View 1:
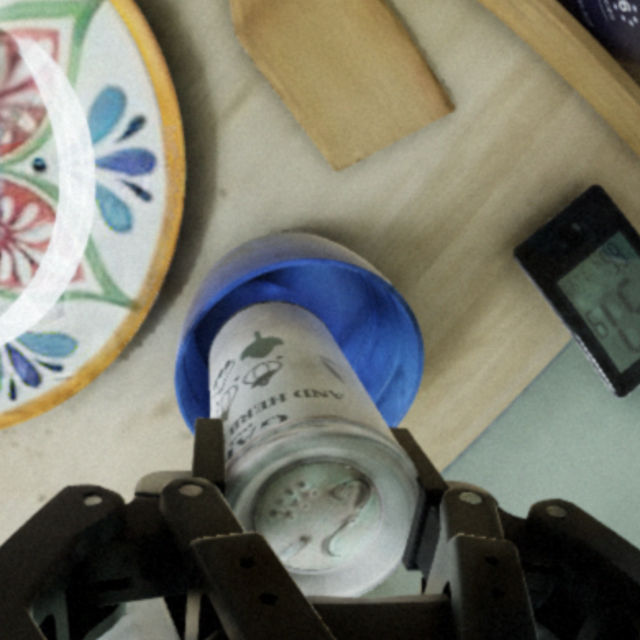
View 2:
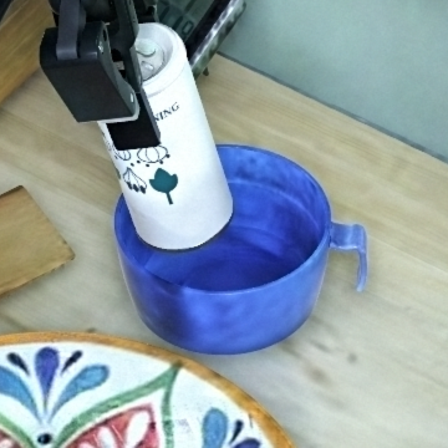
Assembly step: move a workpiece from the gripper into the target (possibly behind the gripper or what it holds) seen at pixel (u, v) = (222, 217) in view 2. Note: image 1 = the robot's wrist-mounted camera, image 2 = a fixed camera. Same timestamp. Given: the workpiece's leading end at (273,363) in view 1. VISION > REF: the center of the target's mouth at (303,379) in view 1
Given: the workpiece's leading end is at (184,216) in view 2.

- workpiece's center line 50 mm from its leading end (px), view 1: (288,418)
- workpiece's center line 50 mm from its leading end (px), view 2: (161,146)
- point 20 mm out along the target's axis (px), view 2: (221,188)
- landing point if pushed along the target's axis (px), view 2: (185,239)
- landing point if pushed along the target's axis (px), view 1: (268,343)

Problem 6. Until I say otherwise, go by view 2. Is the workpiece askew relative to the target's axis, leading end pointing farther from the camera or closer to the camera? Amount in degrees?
farther, 2°

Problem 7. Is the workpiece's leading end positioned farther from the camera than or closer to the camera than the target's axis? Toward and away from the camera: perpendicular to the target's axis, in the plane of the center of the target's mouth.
closer

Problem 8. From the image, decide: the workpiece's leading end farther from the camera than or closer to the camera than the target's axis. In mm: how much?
closer, 15 mm

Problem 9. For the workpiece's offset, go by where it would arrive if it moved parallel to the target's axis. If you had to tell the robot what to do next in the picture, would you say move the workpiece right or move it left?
I'd say move it right.

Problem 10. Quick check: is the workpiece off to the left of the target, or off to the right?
It's off to the left.

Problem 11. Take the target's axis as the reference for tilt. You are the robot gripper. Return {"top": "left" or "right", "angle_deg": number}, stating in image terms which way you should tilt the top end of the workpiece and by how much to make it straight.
{"top": "right", "angle_deg": 11}

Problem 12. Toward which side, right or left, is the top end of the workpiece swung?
left
